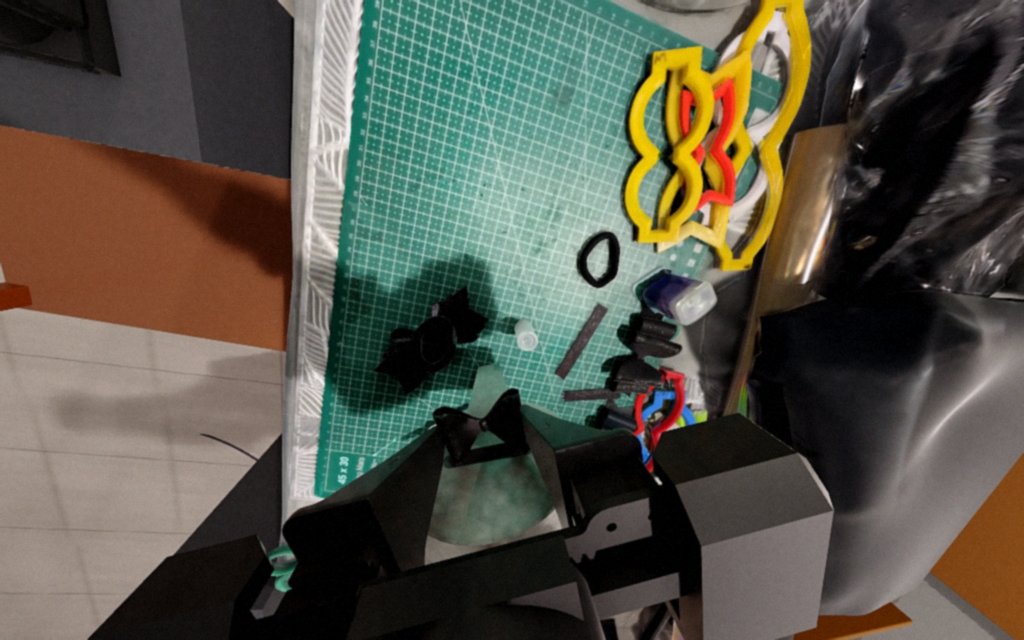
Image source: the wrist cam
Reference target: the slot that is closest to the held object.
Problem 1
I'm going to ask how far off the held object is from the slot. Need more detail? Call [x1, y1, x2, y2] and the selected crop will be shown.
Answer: [410, 360, 580, 530]
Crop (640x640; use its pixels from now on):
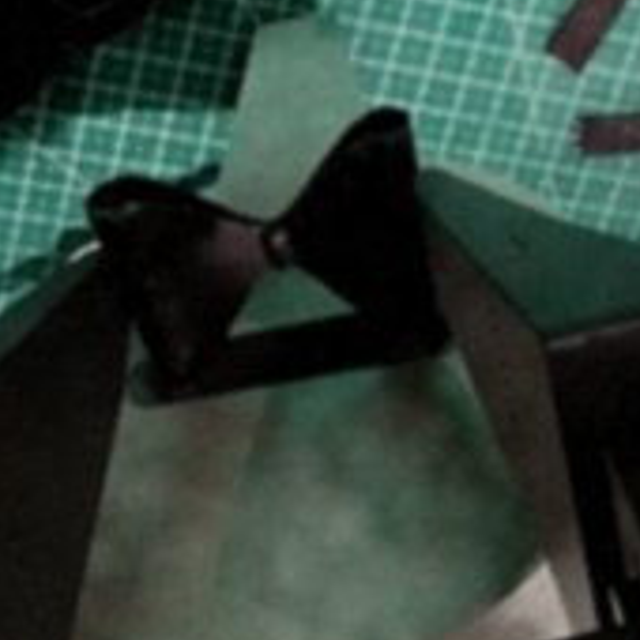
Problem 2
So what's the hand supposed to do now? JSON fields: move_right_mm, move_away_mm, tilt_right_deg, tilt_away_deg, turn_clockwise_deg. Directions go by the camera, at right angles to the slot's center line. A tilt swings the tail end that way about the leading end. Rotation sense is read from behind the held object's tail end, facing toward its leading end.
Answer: {"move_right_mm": 0.0, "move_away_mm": 0.1, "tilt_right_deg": 1, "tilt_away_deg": -3, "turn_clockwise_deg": 0}
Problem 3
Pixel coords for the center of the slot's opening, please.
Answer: (301, 351)
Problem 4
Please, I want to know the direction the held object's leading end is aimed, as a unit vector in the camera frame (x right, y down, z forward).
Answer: [0.20, 0.93, 0.30]
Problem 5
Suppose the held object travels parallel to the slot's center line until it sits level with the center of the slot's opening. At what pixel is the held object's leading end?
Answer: (301, 351)
